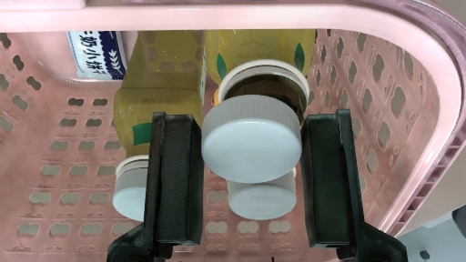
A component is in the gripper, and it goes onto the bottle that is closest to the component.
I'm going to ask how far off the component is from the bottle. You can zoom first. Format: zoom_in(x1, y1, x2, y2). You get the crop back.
zoom_in(160, 10, 360, 210)
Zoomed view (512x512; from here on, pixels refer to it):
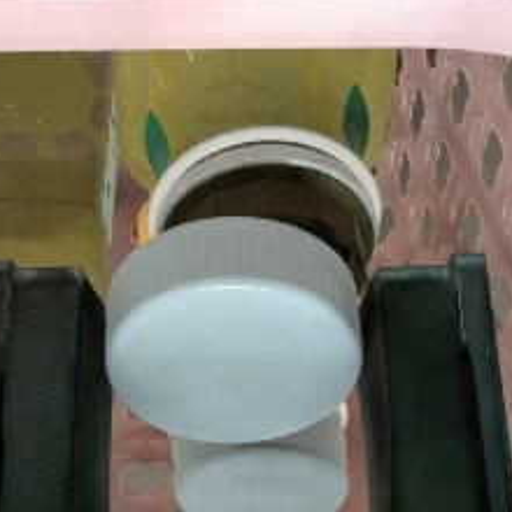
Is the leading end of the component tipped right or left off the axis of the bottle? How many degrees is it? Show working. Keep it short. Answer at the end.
Leading end at [231, 309]
10 mm back along its center line: [233, 358]
If it were straight, that would be at [233, 358]
The difference has a component of 0.5 px left
At about 6.73 px/mm, that's 0.5 / 6.73 = 0.1 mm
Its back end leans asin(0.1 / 10) = 1° that way, so its leading end points right
Answer: 1° right
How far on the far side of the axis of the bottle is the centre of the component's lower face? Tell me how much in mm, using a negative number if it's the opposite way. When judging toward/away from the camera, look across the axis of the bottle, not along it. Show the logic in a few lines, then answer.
Leading end at [231, 309], bottle at [269, 285]
Gap along the axis ≈ 11.1 mm
Pushed straight on, it lands at [228, 259]
Its miss has a component of 29.7 px toward the camera
Scale that way ≈ 4.19 px/mm
Offset = 29.7 / 4.19 = 7.1 mm
Answer: -7.1
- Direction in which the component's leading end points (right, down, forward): [0.01, -0.73, 0.68]
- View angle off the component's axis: 47°
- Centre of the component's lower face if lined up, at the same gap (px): [273, 335]
